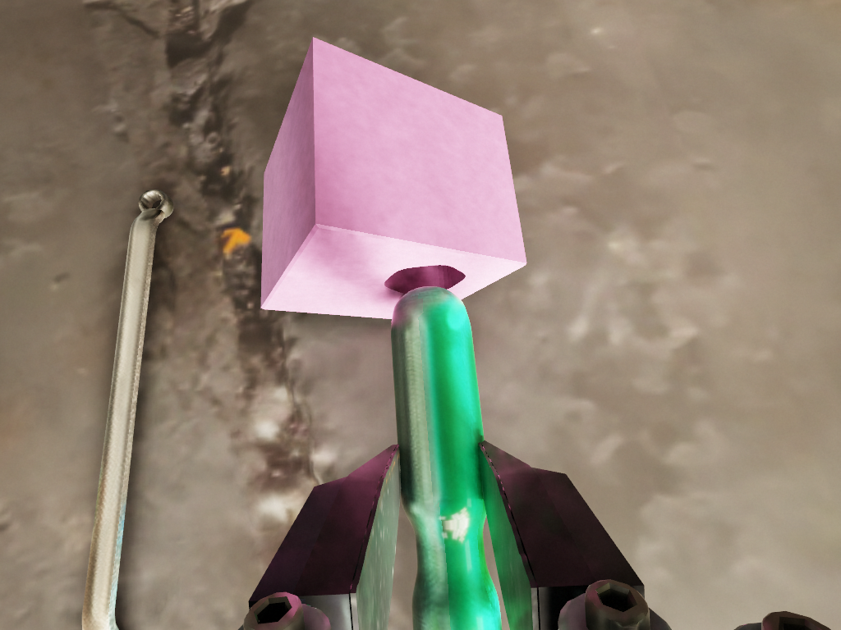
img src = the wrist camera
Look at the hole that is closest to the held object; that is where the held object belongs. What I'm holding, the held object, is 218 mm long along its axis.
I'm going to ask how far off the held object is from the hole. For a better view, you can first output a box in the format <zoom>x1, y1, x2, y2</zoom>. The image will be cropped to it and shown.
<zoom>220, 220, 630, 630</zoom>
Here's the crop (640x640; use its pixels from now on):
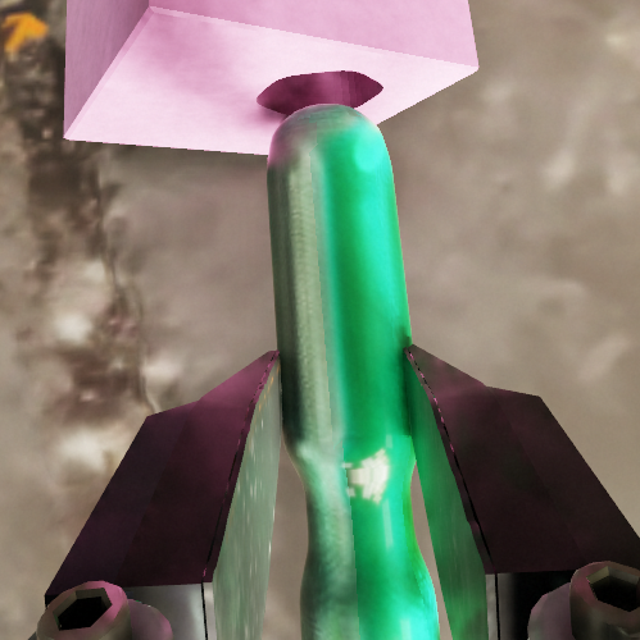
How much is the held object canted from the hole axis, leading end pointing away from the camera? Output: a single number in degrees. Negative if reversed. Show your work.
If it were straight, the held object would be seen about 70° from end-on
It's seen about 71° from end-on
Its tail end leans 71 - 70 = 1° away from the camera, so its leading end points towards the camera
=> -1
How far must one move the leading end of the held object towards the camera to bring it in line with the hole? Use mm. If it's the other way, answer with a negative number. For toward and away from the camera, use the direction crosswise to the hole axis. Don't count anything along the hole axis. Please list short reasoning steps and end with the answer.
Leading end at (322,107), hole at (319,94)
Gap along the axis ≈ 1.7 mm
Pushed straight in, it lands at (321,98)
Its miss has a component of 4.2 px away from the camera
Scale that way ≈ 2.03 px/mm
Offset = 4.2 / 2.03 = 2.1 mm
=> 2.1
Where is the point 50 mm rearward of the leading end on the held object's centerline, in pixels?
(348,411)
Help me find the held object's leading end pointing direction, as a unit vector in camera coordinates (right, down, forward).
[-0.08, -0.96, 0.27]
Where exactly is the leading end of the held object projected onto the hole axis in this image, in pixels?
(320,103)
